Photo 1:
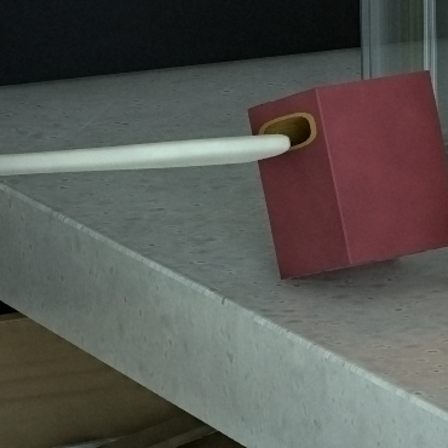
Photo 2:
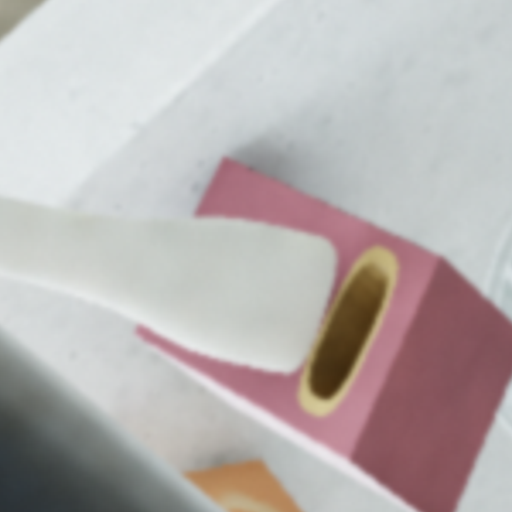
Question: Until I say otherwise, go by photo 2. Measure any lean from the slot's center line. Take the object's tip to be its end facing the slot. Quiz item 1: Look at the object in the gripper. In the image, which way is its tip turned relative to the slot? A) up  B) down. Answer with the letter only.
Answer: A

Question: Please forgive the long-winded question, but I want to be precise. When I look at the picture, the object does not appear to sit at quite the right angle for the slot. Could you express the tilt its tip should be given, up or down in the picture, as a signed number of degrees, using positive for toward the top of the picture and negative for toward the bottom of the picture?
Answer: -14°

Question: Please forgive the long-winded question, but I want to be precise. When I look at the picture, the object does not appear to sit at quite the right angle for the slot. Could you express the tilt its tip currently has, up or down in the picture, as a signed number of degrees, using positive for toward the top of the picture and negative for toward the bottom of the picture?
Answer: +14°

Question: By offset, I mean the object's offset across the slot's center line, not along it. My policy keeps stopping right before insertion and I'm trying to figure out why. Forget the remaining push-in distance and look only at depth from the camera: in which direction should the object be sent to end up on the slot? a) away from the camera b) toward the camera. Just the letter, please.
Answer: b

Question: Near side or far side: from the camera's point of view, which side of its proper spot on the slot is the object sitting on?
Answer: Far side

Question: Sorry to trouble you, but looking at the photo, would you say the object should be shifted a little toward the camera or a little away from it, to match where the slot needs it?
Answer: toward

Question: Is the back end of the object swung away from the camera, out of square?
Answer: No
